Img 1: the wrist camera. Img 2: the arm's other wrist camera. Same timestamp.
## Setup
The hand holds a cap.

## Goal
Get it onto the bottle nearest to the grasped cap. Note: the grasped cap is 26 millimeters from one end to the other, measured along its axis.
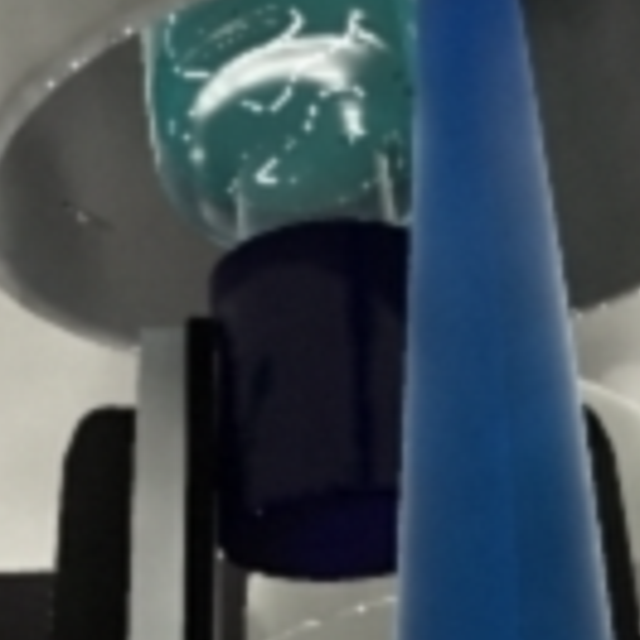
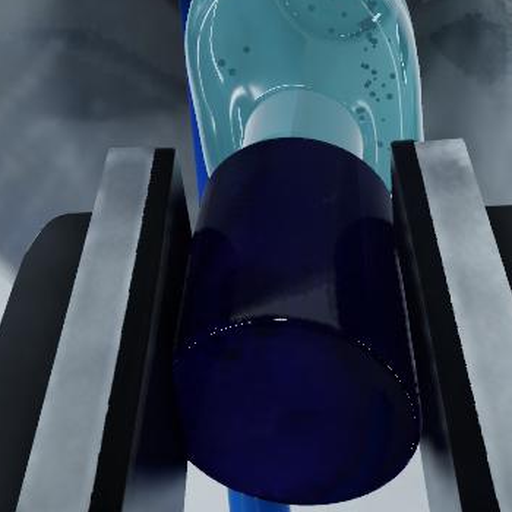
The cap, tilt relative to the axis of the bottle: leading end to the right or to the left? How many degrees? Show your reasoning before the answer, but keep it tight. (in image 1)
Leading end at (326, 279)
20 mm back along its center line: (346, 474)
If it were straight, that would be at (356, 480)
The difference has a component of 8.8 px to the left
At about 11.54 px/mm, that's 8.8 / 11.54 = 0.8 mm
Its tail end leans asin(0.8 / 20) = 2° that way, so its leading end points to the right
Final answer: 2° right
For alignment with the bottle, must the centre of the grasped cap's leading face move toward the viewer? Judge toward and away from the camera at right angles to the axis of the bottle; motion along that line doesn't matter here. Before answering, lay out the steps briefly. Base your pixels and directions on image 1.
Image 1: leading end at (326, 279), bottle at (309, 174)
Image 2: leading end at (296, 216), bottle at (303, 144)
Let g be the gap along the axis, d the offset away from image 1's camera, and s the offset to the right in image 1
s ≈ 0.1 mm
In image 1 it looks 10.1 mm out along the axis: 0.87 g + 0.49 d = 10.1
In image 2 it looks 8.2 mm out along the axis: 0.52 g - 0.81 d + 0.27 s = 8.2
Solving: g = 12.7 mm, d = -1.9 mm
Final answer: no
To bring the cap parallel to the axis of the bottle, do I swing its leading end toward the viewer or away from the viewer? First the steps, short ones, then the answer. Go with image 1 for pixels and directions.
If it were straight, the cap would be seen about 65° from end-on
It's seen about 60° from end-on
Its tail end leans 65 - 60 = 5° toward the viewer, so its leading end points away from the viewer
Final answer: toward
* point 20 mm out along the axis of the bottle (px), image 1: (336, 359)
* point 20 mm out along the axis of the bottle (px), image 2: (288, 242)
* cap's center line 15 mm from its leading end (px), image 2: (291, 318)
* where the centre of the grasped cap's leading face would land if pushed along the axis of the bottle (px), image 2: (305, 157)
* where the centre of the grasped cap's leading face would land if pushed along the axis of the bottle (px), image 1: (309, 165)
